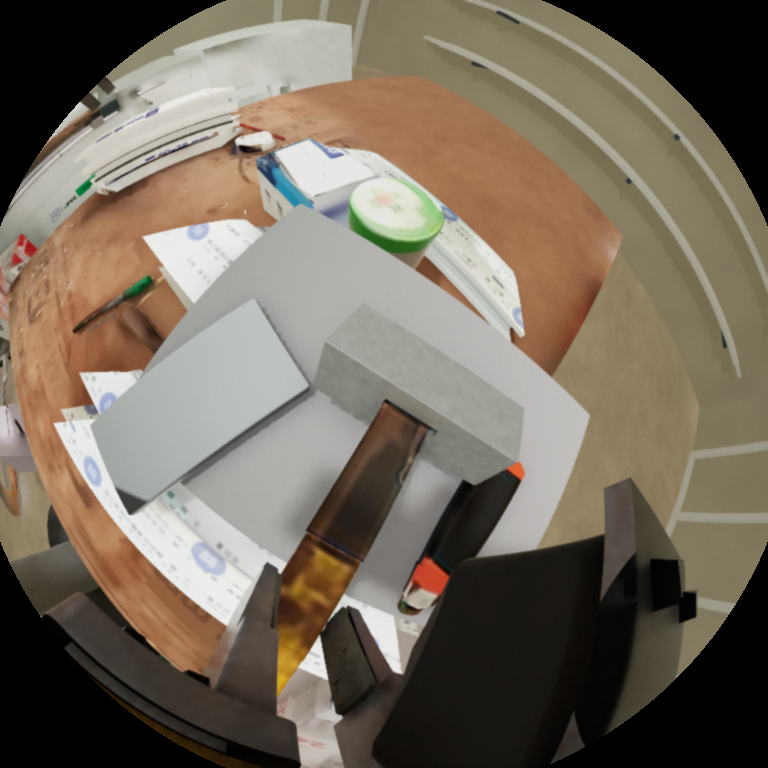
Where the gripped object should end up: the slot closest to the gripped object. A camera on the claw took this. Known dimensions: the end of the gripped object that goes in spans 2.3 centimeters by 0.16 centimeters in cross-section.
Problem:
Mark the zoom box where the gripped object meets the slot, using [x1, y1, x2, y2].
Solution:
[240, 320, 480, 560]
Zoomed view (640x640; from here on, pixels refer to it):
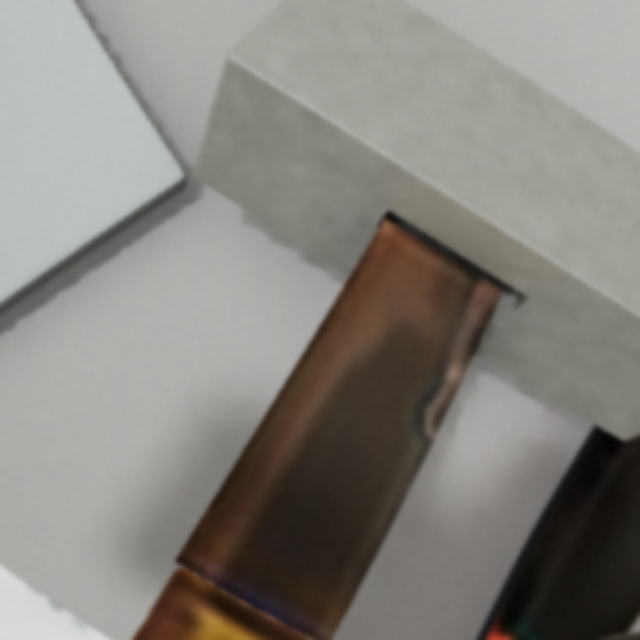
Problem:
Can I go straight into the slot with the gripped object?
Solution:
Not yet. Tilt the gripped object's rear end 5 degrees closer to the camera, pivoting on its leading end. Shift the gripped object 0.0017 m right and 0.0016 m farther from the camera. Then push it straight in.
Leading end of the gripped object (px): (443, 256)
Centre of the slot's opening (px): (451, 263)
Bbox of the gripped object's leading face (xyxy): [384, 218, 502, 293]
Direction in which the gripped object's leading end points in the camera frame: [0.43, -0.67, 0.60]
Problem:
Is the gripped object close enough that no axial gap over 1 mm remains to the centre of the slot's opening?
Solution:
Yes
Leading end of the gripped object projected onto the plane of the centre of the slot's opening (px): (445, 253)
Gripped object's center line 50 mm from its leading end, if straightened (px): (304, 524)
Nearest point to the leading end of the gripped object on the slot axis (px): (449, 266)
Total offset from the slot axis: 0.0023 m
